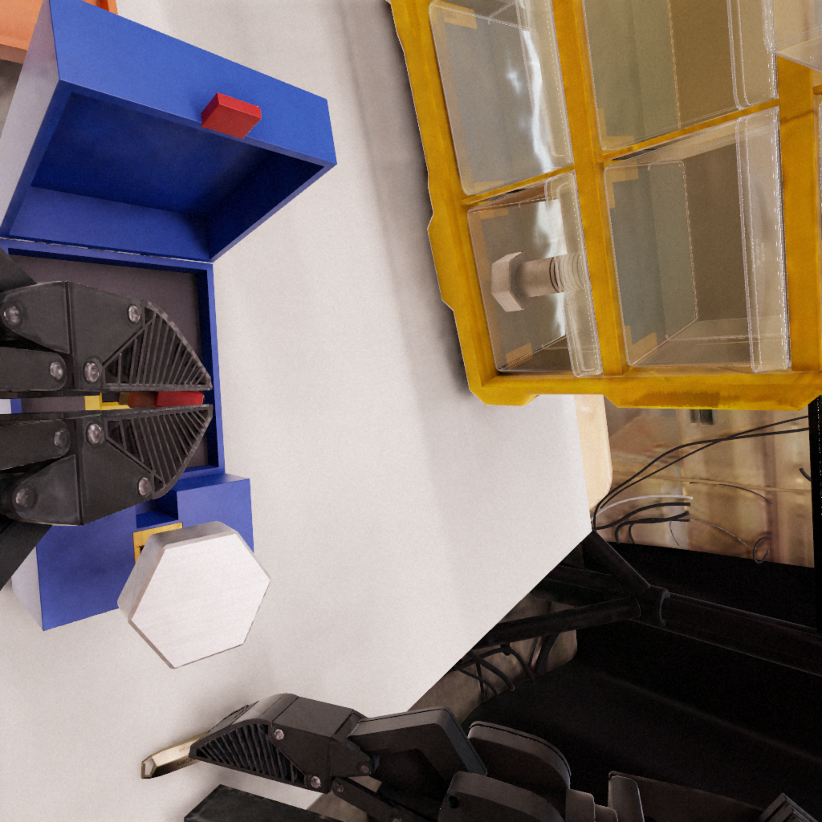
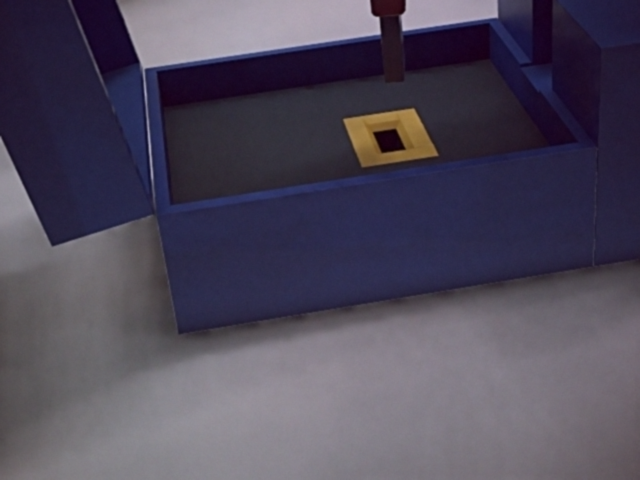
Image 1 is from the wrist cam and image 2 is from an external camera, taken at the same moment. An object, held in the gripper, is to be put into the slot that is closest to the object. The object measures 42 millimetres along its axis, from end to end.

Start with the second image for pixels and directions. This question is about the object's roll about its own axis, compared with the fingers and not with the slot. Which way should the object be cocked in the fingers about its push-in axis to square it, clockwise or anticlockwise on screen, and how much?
anticlockwise, 12°

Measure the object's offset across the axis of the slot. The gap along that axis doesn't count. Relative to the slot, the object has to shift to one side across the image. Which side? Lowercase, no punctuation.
left

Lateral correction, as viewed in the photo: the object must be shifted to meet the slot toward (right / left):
Left

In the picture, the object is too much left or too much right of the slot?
Too much right

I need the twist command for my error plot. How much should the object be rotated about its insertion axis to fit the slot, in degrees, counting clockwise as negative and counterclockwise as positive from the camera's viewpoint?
13°

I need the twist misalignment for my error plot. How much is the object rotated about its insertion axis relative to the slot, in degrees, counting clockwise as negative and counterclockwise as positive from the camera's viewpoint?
-13°

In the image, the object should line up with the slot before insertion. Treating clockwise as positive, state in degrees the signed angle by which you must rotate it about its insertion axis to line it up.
-13°
